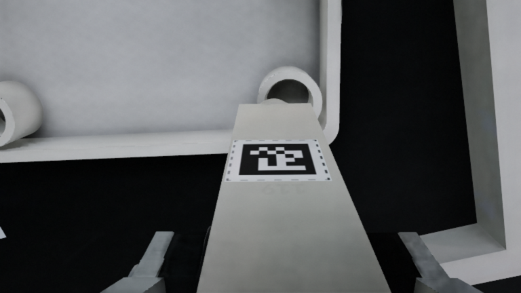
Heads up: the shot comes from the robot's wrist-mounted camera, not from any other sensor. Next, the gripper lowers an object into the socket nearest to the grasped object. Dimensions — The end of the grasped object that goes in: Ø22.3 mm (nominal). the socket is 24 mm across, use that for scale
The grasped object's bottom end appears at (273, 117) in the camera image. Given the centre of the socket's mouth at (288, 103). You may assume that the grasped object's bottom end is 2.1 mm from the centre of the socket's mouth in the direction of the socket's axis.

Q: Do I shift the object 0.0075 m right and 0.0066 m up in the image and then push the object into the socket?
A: No. Swing the object's tail end 6° up in the image, pivoting on its leading end. Then make that move, and push it straight in.

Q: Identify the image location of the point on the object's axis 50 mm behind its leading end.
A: (276, 161)

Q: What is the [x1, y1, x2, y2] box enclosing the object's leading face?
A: [253, 97, 293, 136]

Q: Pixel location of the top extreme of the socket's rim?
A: (289, 79)

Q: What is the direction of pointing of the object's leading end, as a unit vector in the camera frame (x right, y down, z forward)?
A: [0.01, -0.40, 0.91]

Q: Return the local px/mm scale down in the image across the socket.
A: 2.0

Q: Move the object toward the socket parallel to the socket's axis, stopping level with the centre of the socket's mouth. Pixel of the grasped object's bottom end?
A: (273, 116)

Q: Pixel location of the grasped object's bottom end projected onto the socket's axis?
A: (288, 104)
